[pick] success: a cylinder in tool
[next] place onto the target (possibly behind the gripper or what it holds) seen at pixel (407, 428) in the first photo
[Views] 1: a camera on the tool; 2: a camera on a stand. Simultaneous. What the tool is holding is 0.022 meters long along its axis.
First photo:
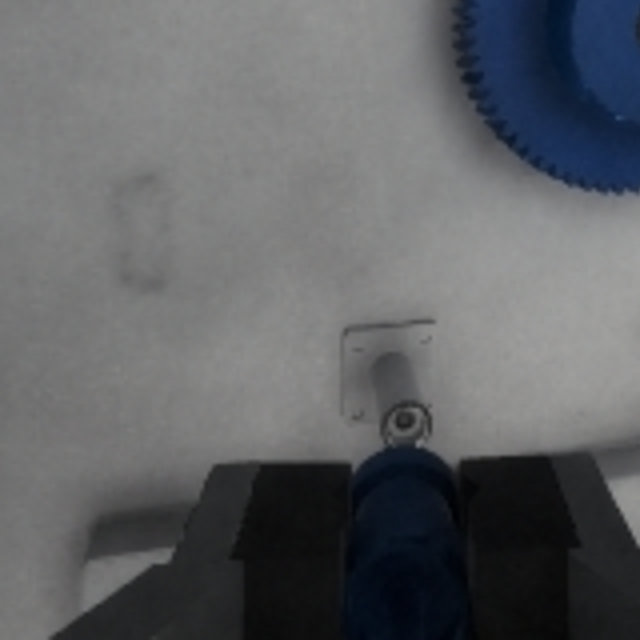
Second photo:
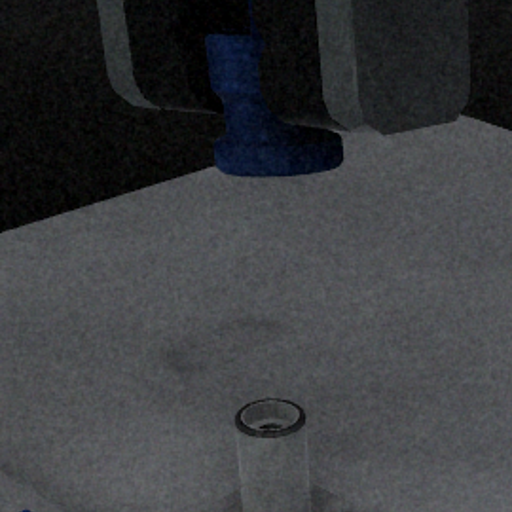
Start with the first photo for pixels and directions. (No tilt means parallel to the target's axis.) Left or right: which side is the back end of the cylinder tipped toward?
Left

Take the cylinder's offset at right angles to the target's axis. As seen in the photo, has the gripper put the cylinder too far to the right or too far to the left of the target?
It has put it too far to the left.

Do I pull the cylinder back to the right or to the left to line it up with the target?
right

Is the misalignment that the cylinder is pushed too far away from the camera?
No

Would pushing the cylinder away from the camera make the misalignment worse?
No

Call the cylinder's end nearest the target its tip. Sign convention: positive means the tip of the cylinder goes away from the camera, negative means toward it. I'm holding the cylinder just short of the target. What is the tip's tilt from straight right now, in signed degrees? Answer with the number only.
8
